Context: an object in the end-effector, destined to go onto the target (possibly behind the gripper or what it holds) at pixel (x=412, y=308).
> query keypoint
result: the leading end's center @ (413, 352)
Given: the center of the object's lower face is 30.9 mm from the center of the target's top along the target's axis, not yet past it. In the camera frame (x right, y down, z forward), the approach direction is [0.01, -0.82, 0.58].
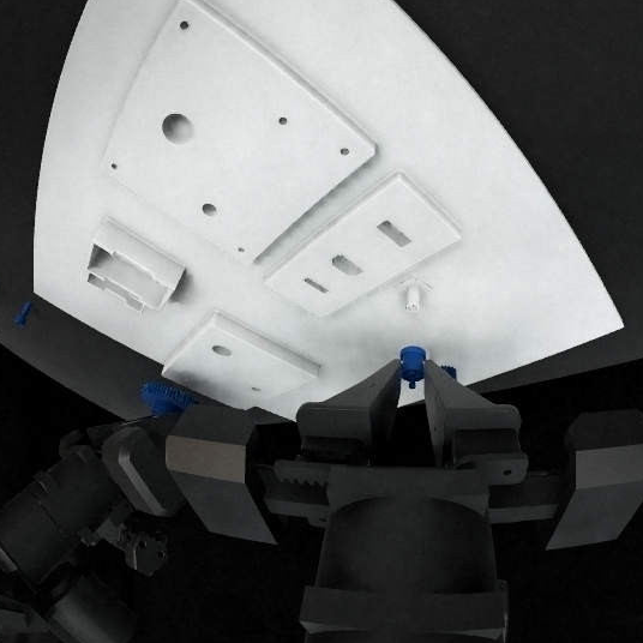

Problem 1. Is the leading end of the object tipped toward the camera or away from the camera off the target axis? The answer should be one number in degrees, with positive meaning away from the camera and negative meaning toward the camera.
3

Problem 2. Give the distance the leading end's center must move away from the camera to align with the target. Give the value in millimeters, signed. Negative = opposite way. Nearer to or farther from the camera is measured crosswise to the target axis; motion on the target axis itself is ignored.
-0.1

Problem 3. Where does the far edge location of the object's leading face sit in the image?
(412, 359)

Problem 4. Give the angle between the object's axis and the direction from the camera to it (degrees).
57 degrees

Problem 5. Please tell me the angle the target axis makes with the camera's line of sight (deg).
53 degrees

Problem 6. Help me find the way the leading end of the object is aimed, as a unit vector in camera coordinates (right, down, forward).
[0.02, -0.78, 0.62]

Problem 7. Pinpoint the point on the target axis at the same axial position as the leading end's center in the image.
(411, 352)

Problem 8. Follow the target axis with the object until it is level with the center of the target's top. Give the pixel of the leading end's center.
(414, 308)

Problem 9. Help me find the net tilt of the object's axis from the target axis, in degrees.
3 degrees
